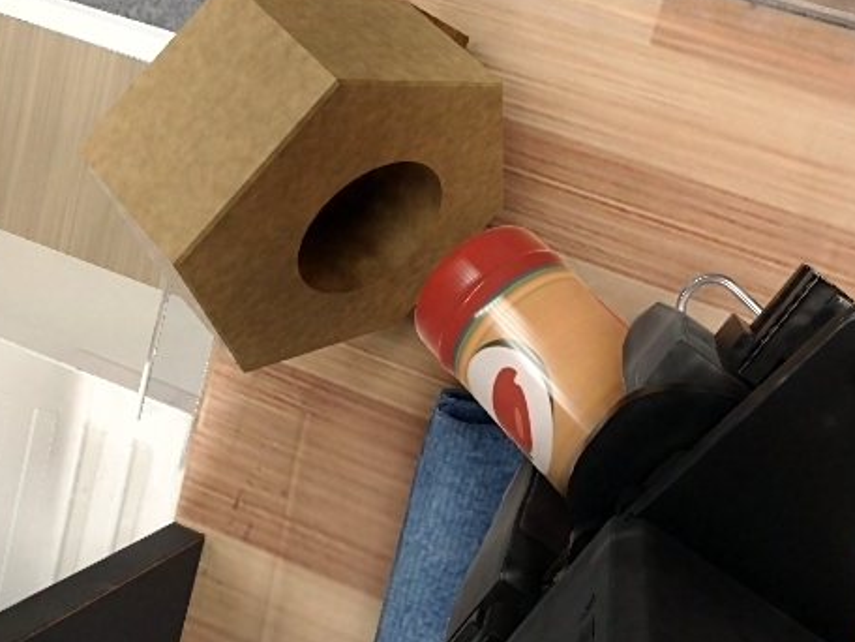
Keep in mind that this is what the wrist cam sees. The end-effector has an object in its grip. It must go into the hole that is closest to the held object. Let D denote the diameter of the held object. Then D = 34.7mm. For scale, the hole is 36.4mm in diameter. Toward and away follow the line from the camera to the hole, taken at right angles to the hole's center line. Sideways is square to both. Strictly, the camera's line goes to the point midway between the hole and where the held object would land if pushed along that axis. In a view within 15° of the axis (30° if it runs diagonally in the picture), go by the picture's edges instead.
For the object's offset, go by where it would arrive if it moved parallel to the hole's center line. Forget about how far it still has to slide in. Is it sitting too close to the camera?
No
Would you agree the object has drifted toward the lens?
No
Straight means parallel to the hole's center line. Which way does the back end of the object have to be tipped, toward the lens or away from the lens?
Away from the lens
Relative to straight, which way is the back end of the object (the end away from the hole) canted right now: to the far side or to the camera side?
Camera side
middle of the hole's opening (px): [374, 229]
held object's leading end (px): [472, 279]
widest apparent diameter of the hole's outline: 170 px
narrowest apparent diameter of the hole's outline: 96 px
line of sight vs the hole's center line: 57°
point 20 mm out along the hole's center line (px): [432, 288]
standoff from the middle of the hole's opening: 20.4 mm
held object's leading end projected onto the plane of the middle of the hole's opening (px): [415, 223]
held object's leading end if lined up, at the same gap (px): [433, 289]
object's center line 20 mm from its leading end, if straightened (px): [532, 338]
